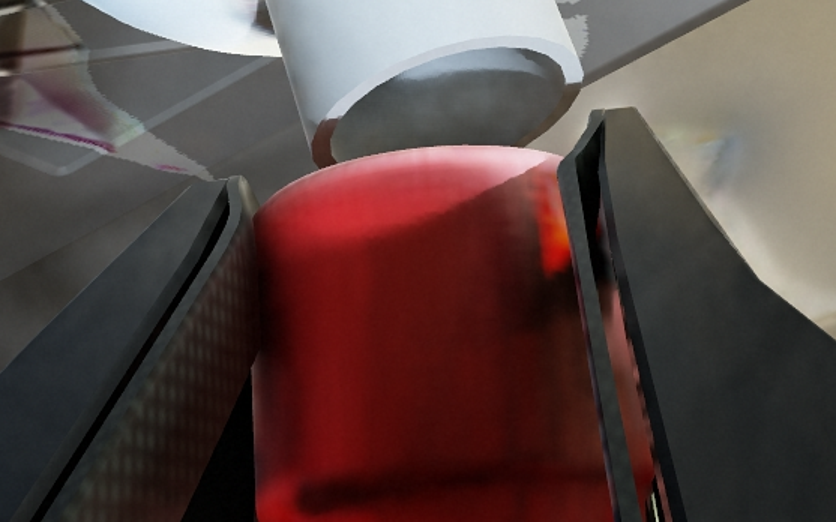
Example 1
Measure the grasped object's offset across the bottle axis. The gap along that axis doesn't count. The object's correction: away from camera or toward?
Away from the camera.
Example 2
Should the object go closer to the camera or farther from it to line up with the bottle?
Farther
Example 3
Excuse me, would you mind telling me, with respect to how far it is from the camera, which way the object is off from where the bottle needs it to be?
Too near the camera
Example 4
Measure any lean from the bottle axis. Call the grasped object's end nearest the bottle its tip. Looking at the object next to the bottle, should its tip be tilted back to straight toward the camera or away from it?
Its tip should be tilted back away from the camera.
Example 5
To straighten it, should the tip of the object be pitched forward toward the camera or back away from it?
The tip should be pitched back away from the camera.
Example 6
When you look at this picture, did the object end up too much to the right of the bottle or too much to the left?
left
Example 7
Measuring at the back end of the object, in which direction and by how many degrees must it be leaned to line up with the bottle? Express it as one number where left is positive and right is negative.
-13°
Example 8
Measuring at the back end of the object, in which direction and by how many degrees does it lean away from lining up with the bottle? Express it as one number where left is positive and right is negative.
+13°
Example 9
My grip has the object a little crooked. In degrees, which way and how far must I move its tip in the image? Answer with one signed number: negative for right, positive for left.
13°
